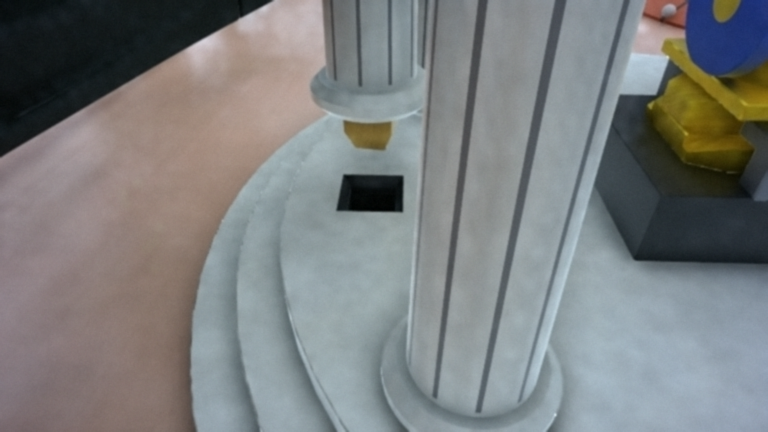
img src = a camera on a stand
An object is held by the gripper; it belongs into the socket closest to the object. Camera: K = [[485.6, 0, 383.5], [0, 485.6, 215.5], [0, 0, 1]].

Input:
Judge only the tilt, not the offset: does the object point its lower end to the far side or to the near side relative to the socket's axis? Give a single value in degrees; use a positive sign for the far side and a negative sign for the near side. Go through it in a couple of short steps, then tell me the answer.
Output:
If it were straight, the object would be seen about 60° from end-on
It's seen about 61° from end-on
Its top leans 61 - 60 = 1° to the far side, so its lower end points to the near side
Final answer: -1
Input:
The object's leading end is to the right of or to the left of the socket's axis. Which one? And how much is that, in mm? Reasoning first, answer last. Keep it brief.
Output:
Lower end at [373, 142], socket at [371, 192]
Gap along the axis ≈ 9.8 mm
Pushed straight in, it lands at [373, 177]
Its miss has a component of 2.7 px right
Scale that way ≈ 4.08 px/mm
Offset = 2.7 / 4.08 = 0.7 mm
Final answer: Right, 0.7 mm
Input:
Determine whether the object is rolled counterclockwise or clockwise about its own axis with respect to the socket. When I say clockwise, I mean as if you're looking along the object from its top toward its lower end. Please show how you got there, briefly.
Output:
Across its lower end, its midline runs from [356, 141] to [390, 144]
Matched to the socket, that would run from [355, 142] to [390, 142]
So it's rolled about 9° clockwise
Final answer: Clockwise
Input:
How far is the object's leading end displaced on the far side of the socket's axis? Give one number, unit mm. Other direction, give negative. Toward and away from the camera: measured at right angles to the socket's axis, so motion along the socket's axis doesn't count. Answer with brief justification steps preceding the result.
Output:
Lower end at [373, 142], socket at [371, 192]
Gap along the axis ≈ 9.8 mm
Pushed straight in, it lands at [373, 177]
Its miss has a component of 15.0 px to the far side
Scale that way ≈ 2.31 px/mm
Offset = 15.0 / 2.31 = 6.5 mm
Final answer: 6.5
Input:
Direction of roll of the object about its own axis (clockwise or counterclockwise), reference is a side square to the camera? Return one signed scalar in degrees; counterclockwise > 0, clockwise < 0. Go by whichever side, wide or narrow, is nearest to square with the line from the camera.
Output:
-13
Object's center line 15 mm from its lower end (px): [371, 82]
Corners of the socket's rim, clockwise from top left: [344, 175], [401, 176], [401, 211], [338, 209]
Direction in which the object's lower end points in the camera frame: [0.01, 0.79, 0.61]
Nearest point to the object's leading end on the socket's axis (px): [370, 156]
